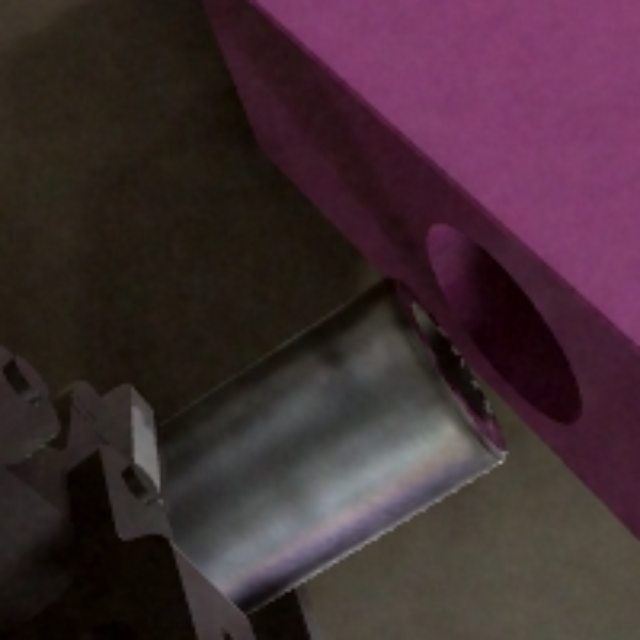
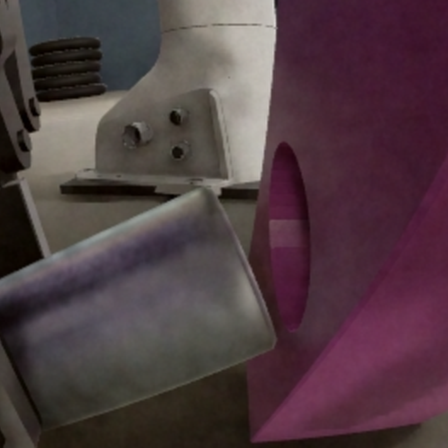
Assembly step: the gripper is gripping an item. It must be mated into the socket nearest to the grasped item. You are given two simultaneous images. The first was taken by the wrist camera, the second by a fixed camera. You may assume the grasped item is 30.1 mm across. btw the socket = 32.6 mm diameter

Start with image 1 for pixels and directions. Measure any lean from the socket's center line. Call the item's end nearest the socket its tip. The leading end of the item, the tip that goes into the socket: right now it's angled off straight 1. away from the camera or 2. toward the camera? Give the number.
2

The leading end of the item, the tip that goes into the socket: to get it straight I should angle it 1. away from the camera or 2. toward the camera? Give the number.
1

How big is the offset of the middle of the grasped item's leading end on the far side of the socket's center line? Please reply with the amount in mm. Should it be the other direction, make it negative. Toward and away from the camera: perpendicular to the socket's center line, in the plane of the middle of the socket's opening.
4.4

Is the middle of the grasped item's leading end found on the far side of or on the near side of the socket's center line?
far side
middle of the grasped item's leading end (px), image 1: [451, 364]
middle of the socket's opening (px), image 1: [501, 326]
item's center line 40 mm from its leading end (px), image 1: [219, 509]
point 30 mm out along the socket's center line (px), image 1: [321, 455]
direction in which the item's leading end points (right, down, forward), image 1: [0.83, -0.53, -0.20]
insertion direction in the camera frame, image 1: [0.80, -0.57, 0.17]
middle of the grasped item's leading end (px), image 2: [244, 264]
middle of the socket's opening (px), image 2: [286, 237]
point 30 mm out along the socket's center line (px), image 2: [114, 245]
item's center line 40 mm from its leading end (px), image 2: [42, 348]
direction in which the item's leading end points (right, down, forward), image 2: [0.90, -0.40, -0.18]
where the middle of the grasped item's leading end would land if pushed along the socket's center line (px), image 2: [287, 262]
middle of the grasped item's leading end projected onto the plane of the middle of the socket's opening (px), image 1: [494, 333]

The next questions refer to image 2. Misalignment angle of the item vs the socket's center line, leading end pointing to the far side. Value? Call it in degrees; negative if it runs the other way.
-3
